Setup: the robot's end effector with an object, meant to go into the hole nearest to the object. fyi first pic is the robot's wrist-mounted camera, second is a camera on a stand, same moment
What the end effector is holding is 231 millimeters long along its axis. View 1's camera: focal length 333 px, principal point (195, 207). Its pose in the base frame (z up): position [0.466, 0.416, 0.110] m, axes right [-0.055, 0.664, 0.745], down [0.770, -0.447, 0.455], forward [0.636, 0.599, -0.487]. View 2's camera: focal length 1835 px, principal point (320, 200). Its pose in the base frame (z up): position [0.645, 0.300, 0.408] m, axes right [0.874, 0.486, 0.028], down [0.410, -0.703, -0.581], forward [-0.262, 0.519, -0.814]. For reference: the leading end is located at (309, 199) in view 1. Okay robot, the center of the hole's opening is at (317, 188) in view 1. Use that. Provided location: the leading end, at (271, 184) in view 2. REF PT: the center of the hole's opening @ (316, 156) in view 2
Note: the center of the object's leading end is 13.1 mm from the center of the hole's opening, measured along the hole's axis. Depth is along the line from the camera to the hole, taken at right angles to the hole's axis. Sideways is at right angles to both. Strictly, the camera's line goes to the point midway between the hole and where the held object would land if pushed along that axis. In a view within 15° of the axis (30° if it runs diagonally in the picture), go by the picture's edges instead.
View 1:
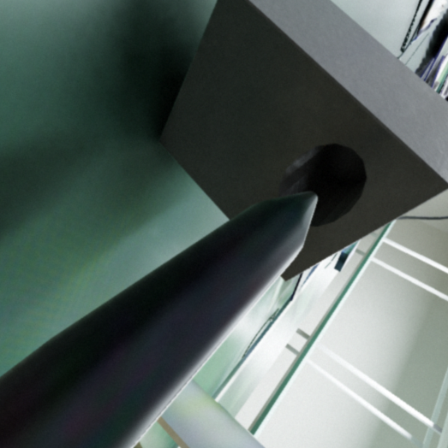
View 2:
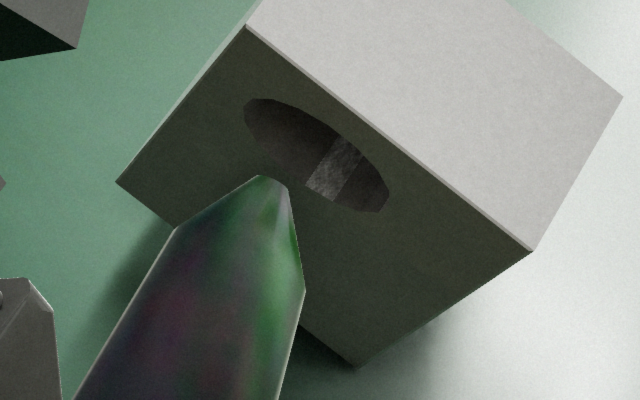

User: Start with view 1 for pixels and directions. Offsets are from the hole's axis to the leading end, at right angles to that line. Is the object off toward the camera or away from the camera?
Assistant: toward the camera
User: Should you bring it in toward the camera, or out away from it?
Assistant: Out away from it
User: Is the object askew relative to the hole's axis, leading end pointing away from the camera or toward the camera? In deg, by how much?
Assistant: toward, 10.9 degrees
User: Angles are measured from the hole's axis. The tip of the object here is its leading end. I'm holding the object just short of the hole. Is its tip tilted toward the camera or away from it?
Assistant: Toward the camera.
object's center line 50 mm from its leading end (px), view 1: (194, 300)
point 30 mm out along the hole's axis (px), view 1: (272, 230)
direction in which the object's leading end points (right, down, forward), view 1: [0.73, -0.53, 0.43]
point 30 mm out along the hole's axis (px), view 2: (248, 253)
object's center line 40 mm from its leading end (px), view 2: (206, 340)
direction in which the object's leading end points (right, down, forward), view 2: [0.33, -0.81, 0.48]
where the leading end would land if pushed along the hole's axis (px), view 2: (300, 142)
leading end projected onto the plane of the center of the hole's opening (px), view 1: (326, 182)
